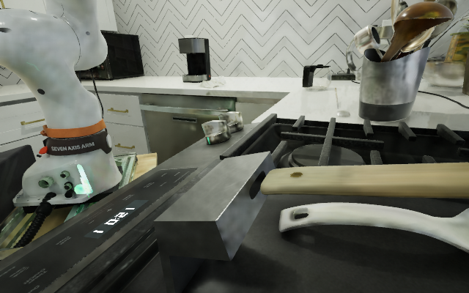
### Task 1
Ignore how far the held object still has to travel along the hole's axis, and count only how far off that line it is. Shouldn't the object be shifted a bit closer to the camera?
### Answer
No
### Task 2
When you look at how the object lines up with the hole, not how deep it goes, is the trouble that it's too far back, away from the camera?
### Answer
No
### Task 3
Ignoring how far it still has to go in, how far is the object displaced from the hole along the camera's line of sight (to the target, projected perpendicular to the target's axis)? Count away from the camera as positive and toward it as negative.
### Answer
-3.2 mm
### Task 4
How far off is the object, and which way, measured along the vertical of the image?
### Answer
1.3 mm toward the top
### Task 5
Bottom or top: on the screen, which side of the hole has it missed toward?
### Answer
top
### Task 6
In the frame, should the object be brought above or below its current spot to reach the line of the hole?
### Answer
Below
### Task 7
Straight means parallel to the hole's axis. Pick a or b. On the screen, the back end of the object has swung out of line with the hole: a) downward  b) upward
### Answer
a
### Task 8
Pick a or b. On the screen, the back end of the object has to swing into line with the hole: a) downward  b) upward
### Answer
b
